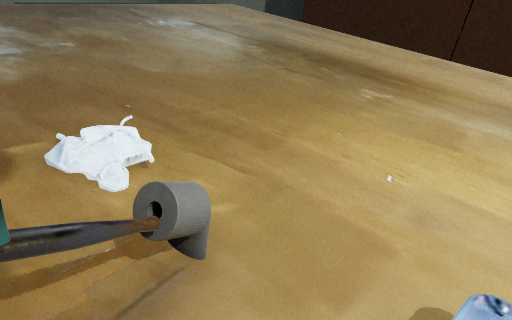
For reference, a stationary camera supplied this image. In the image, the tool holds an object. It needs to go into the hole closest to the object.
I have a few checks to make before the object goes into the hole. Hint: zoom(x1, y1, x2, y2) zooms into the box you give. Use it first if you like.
zoom(60, 150, 200, 290)
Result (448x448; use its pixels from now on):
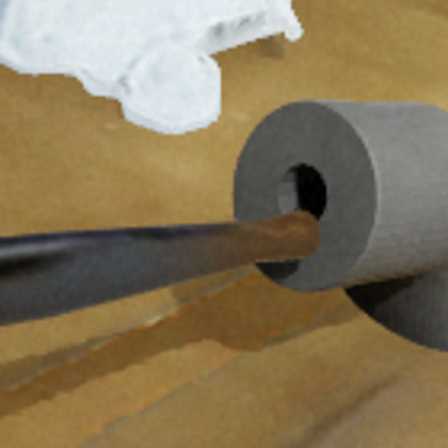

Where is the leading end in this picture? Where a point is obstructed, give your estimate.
x=301, y=234

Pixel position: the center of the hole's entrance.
x=302, y=195

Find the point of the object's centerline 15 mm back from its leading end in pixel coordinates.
x=191, y=250

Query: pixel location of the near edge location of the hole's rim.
x=327, y=193

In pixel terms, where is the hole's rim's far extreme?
x=277, y=198

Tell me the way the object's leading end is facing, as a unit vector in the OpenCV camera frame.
[0.47, 0.04, 0.88]

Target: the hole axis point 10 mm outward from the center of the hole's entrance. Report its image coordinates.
x=234, y=201

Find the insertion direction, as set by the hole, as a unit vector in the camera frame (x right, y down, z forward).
[0.46, 0.06, 0.88]

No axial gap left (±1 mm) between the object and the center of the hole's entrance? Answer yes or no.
No

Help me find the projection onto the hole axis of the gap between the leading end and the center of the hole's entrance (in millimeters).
2.8

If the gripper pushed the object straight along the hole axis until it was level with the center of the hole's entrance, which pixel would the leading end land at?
x=320, y=232

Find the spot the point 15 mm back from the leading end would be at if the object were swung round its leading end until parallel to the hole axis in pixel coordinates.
x=192, y=247

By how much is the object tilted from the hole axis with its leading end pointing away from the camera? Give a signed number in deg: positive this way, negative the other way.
-0.6

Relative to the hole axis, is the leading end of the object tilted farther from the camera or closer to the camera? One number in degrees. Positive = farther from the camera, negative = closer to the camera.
-0.6

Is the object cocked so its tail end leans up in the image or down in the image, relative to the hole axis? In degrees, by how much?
1.2 degrees down

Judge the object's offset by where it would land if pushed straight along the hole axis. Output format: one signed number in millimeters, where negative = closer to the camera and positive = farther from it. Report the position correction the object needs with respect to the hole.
2.2
